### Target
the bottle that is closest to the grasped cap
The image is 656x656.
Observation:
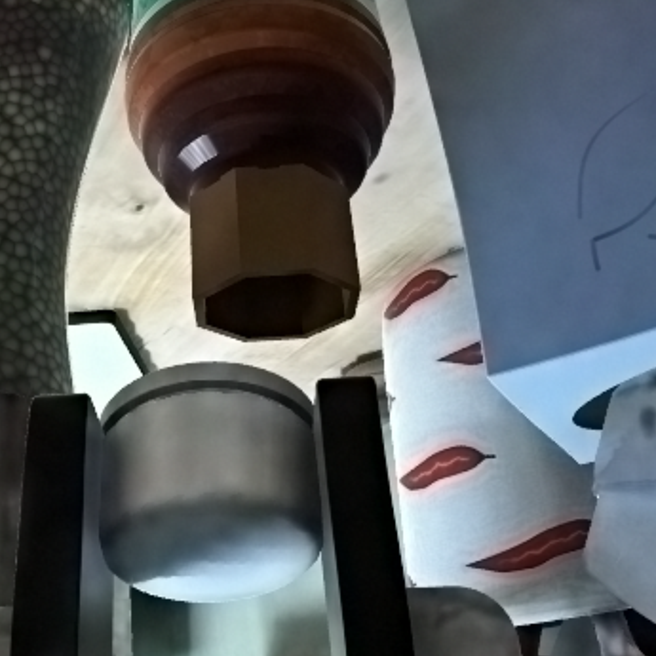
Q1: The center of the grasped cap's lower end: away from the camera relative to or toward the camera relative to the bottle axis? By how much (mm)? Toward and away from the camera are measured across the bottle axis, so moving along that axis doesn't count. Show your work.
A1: Leading end at [208, 433], bottle at [276, 308]
Gap along the axis ≈ 16.8 mm
Pushed straight on, it lands at [204, 320]
Its miss has a component of 8.4 px away from the camera
Scale that way ≈ 2.95 px/mm
Offset = 8.4 / 2.95 = 2.8 mm
So: away, 2.8 mm
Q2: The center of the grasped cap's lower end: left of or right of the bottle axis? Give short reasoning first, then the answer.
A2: Leading end at [208, 433], bottle at [276, 308]
Gap along the axis ≈ 16.8 mm
Pushed straight on, it lands at [204, 320]
Its miss has a component of 72.5 px left
Scale that way ≈ 7.07 px/mm
Offset = 72.5 / 7.07 = 10.3 mm
So: left
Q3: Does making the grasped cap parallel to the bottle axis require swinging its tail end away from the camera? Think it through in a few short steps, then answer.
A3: If it were straight, the grasped cap would be seen about 73° from end-on
It's seen about 53° from end-on
Its tail end leans 73 - 53 = 20° toward the camera, so its leading end points away from the camera
So: yes
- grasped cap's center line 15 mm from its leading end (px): [211, 527]
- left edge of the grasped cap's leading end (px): [98, 438]
